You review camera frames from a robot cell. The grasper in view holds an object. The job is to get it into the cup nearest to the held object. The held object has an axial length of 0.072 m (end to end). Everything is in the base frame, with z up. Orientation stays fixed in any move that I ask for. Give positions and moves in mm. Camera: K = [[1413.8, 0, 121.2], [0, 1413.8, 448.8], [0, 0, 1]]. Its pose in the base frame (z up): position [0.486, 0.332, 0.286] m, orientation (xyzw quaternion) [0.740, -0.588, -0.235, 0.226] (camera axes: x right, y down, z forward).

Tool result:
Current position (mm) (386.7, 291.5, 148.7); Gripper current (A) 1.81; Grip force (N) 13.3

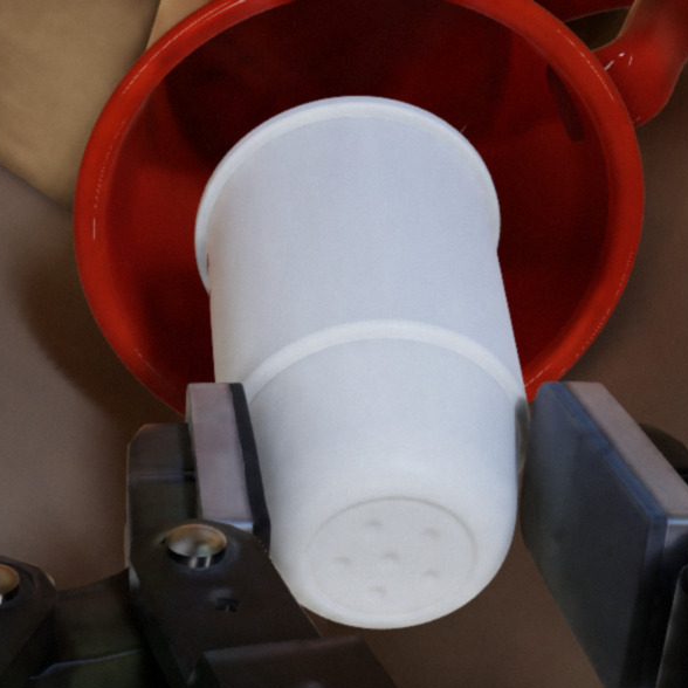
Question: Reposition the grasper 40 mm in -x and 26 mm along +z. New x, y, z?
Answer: (346.7, 291.5, 174.7)
